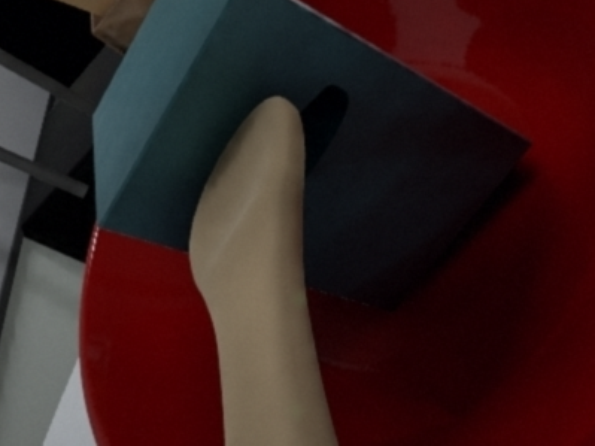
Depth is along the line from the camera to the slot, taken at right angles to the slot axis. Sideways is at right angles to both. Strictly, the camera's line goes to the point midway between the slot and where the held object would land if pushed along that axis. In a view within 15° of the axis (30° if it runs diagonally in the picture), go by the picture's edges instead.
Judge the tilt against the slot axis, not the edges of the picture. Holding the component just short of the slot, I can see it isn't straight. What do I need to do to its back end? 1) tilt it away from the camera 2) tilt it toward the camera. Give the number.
1
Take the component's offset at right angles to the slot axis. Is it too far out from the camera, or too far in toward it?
Too far in toward the camera, 10 mm.
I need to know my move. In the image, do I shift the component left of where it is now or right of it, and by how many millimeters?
Right of it, 7 mm
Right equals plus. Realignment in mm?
7 mm
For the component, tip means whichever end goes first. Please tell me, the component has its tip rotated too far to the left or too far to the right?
Too far to the right.
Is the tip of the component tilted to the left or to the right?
The tip is tilted to the right.
